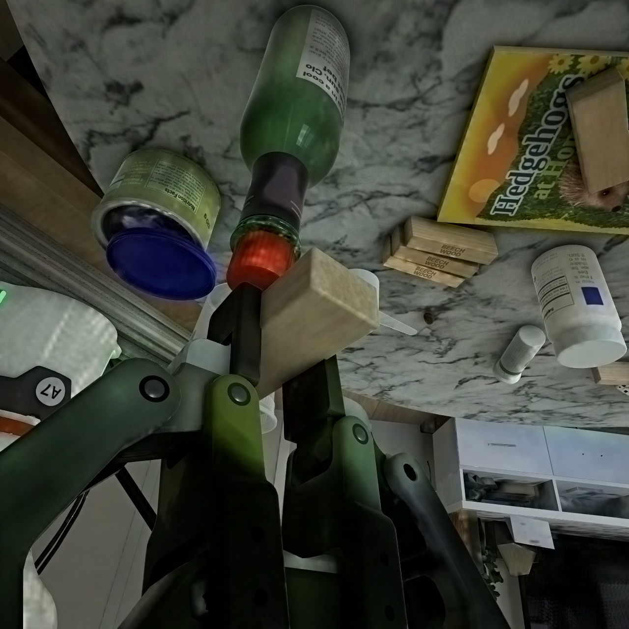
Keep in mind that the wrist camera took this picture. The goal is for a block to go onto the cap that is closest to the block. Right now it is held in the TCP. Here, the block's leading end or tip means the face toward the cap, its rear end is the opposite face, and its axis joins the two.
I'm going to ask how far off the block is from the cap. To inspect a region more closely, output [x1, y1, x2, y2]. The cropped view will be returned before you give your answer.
[150, 180, 410, 440]
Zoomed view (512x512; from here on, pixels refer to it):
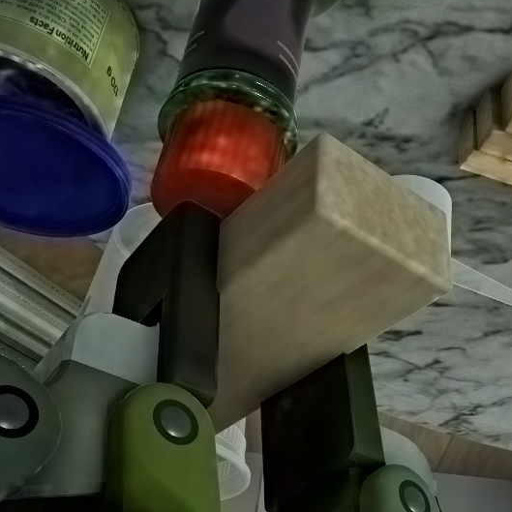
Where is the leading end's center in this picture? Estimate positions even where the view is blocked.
(240, 287)
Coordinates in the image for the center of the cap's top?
(211, 209)
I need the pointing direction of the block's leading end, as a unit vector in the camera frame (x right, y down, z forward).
[0.03, -0.78, 0.63]
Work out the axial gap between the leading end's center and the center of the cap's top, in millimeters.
15.8
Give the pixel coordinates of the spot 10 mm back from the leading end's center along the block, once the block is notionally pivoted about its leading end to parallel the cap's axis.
(231, 339)
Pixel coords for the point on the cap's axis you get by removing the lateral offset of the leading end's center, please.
(195, 282)
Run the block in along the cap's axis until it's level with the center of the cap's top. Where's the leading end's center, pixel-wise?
(253, 214)
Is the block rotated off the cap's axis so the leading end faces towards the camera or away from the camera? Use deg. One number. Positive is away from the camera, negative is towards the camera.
6
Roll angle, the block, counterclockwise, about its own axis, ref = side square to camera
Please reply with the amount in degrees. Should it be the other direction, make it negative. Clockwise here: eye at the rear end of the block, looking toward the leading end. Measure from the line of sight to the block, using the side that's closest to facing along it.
-31
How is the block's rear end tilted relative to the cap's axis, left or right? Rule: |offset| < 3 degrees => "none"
none
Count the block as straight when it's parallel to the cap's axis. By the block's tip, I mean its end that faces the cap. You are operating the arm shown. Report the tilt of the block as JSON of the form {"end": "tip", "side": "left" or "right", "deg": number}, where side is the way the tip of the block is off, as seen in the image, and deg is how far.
{"end": "tip", "side": "left", "deg": 2}
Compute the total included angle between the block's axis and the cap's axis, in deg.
7
